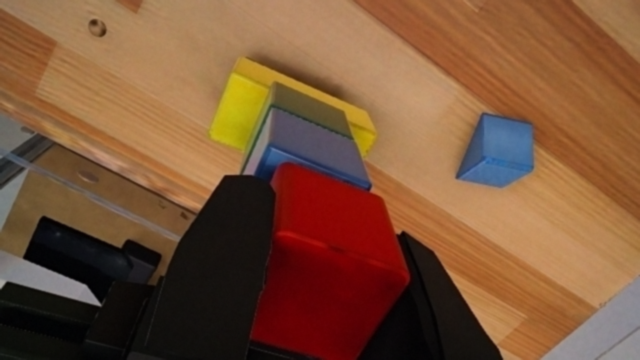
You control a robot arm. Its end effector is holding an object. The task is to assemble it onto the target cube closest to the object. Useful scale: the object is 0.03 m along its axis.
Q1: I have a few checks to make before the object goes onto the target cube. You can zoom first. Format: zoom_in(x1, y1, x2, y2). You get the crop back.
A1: zoom_in(150, 80, 430, 360)
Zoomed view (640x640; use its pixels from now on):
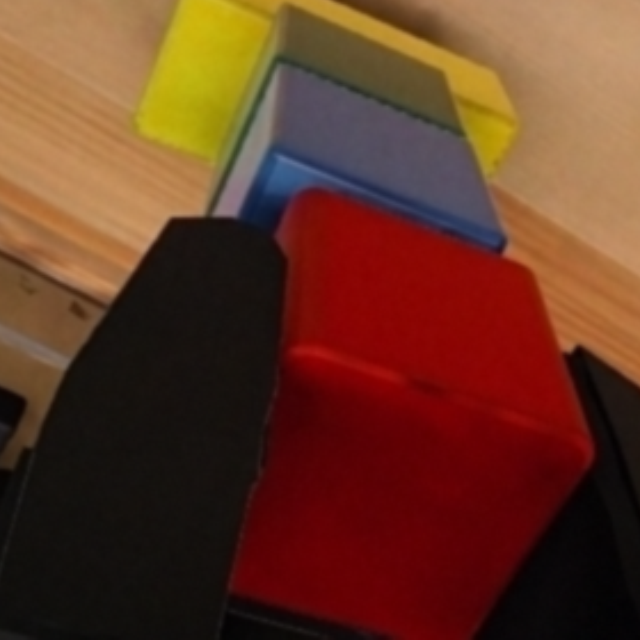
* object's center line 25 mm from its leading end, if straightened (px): (383, 473)
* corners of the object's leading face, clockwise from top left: (299, 176), (545, 269), (434, 457), (206, 383)
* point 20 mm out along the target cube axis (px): (344, 408)
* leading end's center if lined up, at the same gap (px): (341, 302)
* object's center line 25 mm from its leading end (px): (381, 477)
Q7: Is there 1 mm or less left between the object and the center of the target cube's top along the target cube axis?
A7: yes
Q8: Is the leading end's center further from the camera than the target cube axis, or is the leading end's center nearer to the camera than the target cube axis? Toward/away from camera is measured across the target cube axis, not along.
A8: further
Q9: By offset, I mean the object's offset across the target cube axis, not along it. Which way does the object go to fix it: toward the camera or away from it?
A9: Toward the camera, 4 mm.
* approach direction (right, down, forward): [-0.06, -0.45, 0.89]
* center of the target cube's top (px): (341, 300)
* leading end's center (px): (372, 327)
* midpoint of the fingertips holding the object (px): (376, 374)
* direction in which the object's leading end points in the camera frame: [-0.05, -0.47, 0.88]
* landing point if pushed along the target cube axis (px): (372, 325)
